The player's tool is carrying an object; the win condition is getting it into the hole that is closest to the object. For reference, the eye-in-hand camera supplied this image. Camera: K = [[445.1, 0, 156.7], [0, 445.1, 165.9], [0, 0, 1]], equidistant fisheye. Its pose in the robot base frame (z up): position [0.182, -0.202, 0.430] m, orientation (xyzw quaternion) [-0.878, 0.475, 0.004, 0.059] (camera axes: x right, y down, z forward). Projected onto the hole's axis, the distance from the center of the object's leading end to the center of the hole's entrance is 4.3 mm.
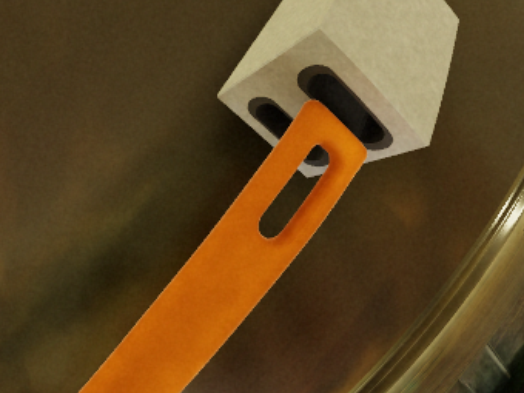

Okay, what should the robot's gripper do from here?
Swing the object's rear end 8.2 degrees right and 15.4 degrees closer to the camera, pivoting on its leading end. Then slide it straight in.
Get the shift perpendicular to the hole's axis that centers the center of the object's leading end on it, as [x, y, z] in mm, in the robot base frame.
[0.0, 0.4, 0.0]
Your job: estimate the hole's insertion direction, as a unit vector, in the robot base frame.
[0.95, 0.00, -0.30]
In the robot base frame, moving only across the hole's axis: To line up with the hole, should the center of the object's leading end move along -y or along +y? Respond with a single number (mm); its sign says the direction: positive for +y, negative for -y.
0
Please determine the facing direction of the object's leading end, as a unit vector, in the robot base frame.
[1.00, -0.08, -0.01]
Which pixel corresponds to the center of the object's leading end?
[341, 123]
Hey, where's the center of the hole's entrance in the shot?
[346, 110]
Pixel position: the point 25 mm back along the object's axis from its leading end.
[283, 207]
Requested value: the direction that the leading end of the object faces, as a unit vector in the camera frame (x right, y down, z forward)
[0.61, -0.79, 0.05]
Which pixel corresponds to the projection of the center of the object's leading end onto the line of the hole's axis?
[340, 122]
